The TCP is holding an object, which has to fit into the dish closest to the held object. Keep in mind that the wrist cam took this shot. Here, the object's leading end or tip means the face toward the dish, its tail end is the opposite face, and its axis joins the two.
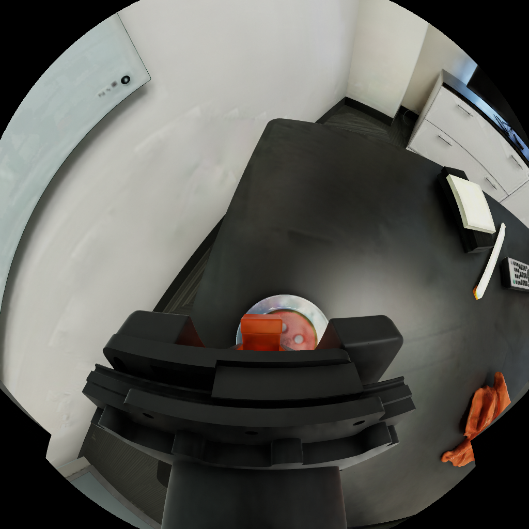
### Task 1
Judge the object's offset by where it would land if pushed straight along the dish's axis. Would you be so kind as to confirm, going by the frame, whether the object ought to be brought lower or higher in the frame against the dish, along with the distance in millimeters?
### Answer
Higher, 4 mm

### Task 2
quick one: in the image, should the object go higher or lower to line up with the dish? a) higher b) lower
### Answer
a

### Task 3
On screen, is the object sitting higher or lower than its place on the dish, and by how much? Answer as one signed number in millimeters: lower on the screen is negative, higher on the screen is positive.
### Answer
-4 mm

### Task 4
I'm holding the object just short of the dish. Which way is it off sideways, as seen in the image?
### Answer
Left.
